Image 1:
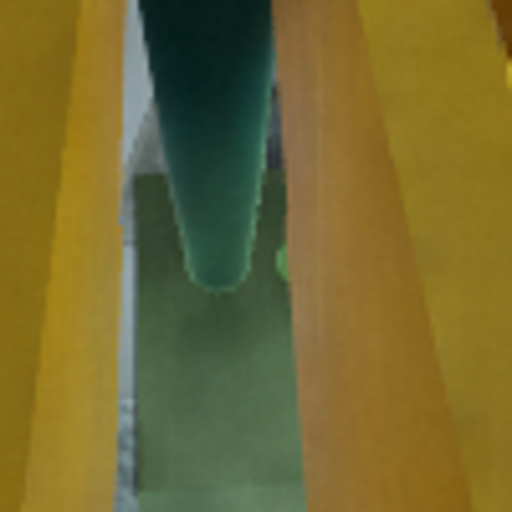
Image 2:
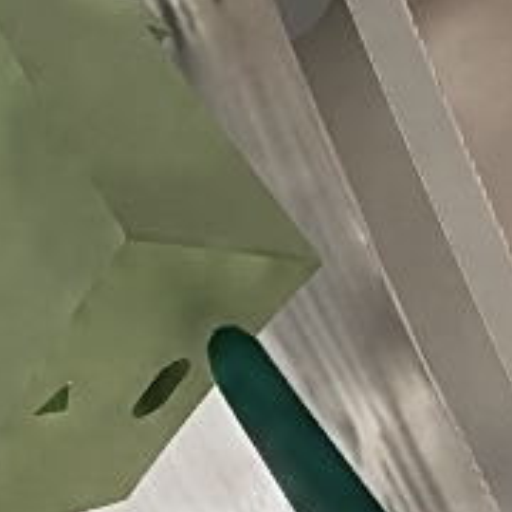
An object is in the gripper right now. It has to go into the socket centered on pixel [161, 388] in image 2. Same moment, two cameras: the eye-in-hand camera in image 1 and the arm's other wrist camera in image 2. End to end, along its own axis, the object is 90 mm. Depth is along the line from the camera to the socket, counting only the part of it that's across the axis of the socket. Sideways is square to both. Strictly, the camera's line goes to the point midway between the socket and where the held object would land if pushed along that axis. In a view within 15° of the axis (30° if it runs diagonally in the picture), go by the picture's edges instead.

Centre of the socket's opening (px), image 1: (320,259)
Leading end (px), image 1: (218,276)
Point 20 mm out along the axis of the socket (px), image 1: (327,166)
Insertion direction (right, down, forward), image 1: [-0.03, 0.57, 0.82]
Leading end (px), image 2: (219,333)
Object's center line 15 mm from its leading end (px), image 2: (305,462)
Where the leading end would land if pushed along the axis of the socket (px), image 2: (207,316)
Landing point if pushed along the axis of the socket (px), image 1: (219,285)

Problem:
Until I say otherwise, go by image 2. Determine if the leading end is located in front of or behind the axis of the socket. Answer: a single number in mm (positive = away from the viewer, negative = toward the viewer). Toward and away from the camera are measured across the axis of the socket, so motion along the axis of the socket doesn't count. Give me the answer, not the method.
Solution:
-6.2

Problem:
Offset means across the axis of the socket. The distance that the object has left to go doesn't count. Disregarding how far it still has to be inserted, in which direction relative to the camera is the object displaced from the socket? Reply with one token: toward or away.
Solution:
toward

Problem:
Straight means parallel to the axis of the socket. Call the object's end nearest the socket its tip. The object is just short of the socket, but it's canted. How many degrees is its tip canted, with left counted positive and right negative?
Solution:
-3°

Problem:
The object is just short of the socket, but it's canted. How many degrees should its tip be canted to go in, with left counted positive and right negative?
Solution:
+3°

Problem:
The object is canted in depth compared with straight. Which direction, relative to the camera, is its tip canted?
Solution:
Away from the camera

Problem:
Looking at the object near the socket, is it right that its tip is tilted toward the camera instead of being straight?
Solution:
No

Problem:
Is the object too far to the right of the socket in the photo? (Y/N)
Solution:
Y

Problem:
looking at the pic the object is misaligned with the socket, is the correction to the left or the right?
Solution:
to the left

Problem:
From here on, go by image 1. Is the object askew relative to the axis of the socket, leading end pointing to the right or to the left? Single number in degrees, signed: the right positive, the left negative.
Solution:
-1
